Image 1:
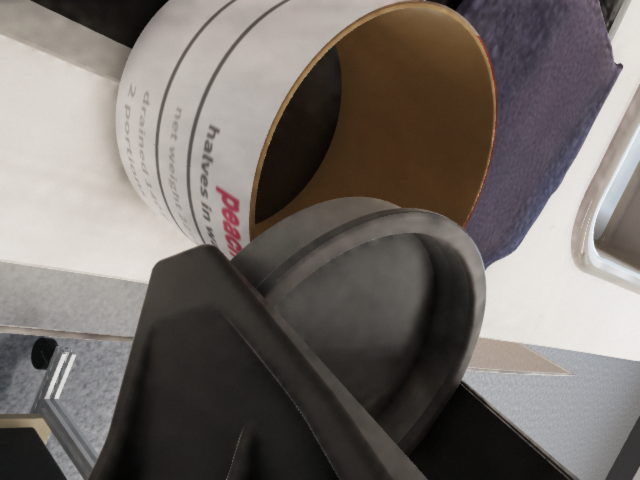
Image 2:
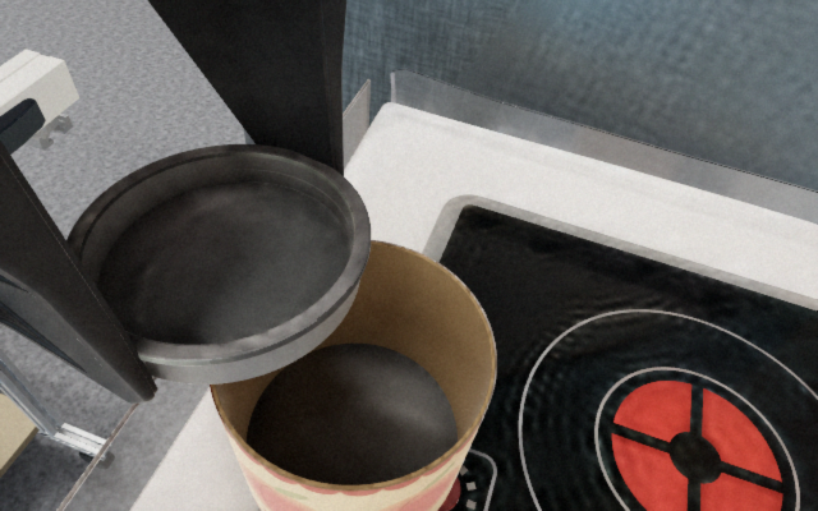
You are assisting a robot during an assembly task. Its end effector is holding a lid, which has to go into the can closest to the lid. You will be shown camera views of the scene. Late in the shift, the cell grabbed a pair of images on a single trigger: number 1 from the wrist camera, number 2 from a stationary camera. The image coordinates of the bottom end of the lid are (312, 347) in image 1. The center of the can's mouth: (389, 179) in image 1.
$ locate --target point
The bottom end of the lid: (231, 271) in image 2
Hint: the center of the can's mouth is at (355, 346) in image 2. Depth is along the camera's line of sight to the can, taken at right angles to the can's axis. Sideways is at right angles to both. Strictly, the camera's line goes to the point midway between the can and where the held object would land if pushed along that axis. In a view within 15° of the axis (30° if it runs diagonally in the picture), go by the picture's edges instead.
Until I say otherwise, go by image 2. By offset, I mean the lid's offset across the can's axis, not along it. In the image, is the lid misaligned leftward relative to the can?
Yes

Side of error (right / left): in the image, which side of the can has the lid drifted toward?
Left

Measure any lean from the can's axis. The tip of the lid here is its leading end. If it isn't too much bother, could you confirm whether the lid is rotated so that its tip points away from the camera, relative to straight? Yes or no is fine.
No

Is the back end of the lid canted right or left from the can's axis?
Left

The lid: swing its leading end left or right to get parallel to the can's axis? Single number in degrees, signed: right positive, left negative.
-2

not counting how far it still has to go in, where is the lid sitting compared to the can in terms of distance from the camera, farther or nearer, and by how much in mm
farther, 22.5 mm
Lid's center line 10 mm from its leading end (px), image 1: (346, 378)
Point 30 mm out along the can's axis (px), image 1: (524, 241)
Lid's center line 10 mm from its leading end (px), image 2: (223, 241)
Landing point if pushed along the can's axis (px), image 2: (234, 282)
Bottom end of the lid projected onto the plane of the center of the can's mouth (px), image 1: (298, 336)

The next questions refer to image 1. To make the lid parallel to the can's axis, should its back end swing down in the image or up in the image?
Up

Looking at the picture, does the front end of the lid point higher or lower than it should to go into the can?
higher
